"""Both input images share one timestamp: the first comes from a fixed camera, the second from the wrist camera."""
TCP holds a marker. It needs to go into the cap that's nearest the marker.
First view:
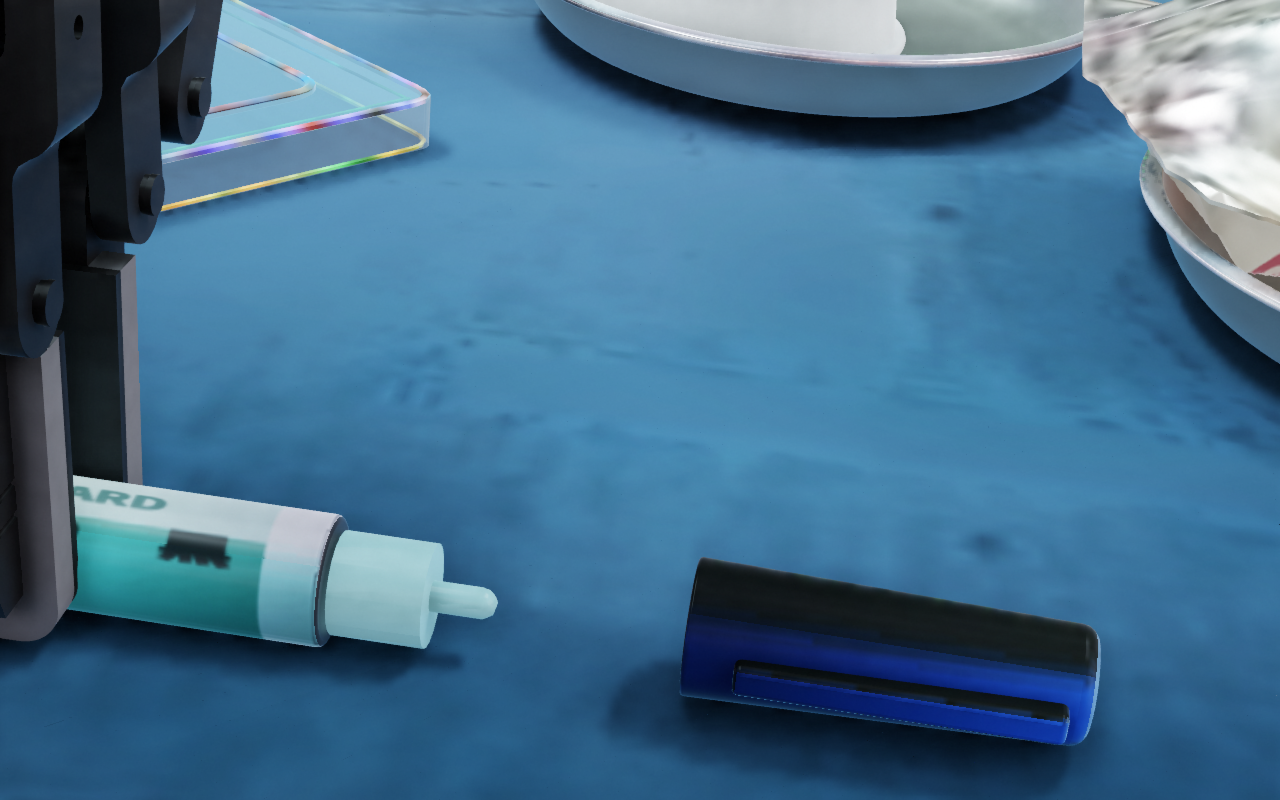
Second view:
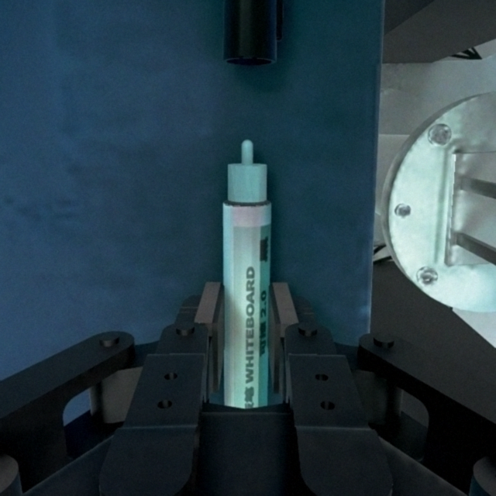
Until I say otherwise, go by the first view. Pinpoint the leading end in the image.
[497, 605]
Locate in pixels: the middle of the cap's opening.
[690, 625]
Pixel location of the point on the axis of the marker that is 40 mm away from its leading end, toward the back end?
[168, 557]
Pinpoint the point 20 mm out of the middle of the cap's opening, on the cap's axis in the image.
[521, 600]
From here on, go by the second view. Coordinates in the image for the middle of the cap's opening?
[249, 61]
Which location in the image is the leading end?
[247, 139]
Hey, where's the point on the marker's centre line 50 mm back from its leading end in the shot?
[246, 288]
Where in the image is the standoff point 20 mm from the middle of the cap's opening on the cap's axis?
[248, 130]
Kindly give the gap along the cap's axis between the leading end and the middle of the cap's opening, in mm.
22.9 mm
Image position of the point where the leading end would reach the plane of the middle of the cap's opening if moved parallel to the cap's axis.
[248, 62]
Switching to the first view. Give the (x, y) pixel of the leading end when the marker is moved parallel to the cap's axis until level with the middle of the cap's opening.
[689, 634]
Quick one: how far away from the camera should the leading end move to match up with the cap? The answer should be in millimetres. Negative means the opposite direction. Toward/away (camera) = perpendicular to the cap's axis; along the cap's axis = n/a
-1.1
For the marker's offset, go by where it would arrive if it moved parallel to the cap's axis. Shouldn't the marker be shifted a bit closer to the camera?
Yes
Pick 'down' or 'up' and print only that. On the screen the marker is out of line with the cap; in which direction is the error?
down
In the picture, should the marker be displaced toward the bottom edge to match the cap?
No
